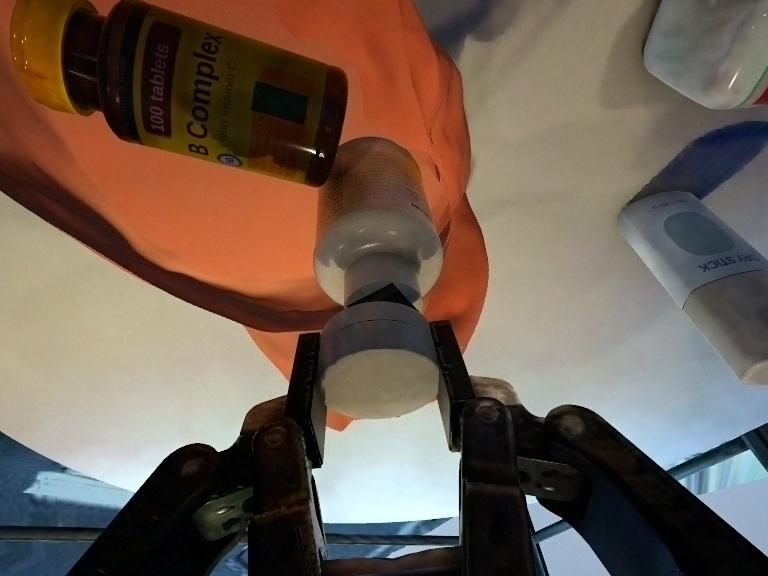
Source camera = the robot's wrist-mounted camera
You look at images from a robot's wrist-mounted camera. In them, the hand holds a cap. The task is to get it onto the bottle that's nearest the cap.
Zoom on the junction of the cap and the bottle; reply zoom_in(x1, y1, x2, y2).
zoom_in(260, 200, 460, 400)
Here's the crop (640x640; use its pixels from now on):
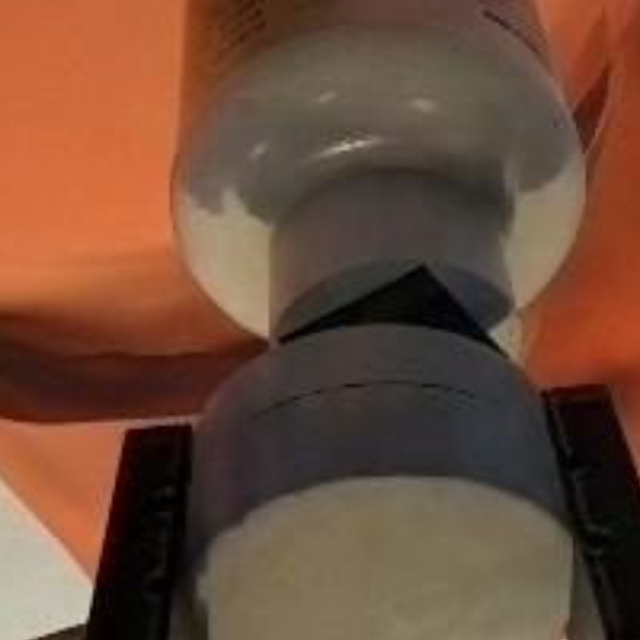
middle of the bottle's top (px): x=396, y=350
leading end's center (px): x=373, y=449
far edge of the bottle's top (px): x=403, y=428
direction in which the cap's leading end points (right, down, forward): [-0.07, -0.69, 0.72]
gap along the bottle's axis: 20.3 mm
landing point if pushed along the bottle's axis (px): x=360, y=311
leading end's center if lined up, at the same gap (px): x=412, y=486
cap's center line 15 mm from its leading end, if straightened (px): x=384, y=570
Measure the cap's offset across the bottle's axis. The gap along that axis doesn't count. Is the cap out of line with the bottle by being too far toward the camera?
Yes
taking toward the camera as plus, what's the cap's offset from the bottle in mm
+7.6 mm
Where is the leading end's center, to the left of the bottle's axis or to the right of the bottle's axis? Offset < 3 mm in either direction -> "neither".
left
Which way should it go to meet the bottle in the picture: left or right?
Right
